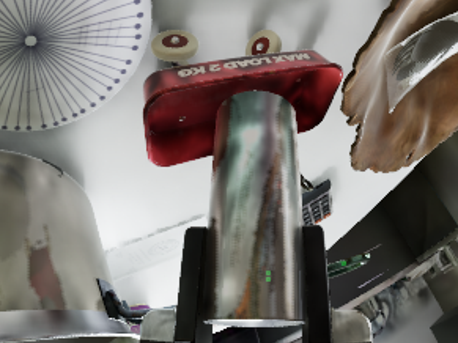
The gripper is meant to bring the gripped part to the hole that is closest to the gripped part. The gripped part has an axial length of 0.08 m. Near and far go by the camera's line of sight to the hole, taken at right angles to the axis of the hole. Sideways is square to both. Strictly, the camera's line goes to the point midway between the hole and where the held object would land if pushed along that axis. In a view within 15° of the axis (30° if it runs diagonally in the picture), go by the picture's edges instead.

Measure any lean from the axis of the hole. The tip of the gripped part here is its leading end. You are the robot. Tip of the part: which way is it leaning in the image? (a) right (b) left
a

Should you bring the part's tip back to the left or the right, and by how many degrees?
The left, 25°

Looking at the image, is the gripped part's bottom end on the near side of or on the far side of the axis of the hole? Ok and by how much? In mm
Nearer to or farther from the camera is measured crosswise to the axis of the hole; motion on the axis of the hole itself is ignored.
Near side, 12.2 mm

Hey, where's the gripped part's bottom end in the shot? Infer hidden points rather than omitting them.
[256, 116]

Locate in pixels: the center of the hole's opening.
[251, 114]

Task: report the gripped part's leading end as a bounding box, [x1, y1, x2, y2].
[217, 89, 295, 139]

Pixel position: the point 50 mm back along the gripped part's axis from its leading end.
[255, 233]

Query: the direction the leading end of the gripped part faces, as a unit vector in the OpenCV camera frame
[0.01, -0.87, 0.48]

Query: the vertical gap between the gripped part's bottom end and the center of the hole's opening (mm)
11.3 mm

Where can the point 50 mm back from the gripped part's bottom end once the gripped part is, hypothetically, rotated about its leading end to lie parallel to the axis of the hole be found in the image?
[318, 218]

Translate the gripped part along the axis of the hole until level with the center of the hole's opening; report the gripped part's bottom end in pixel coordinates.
[244, 99]
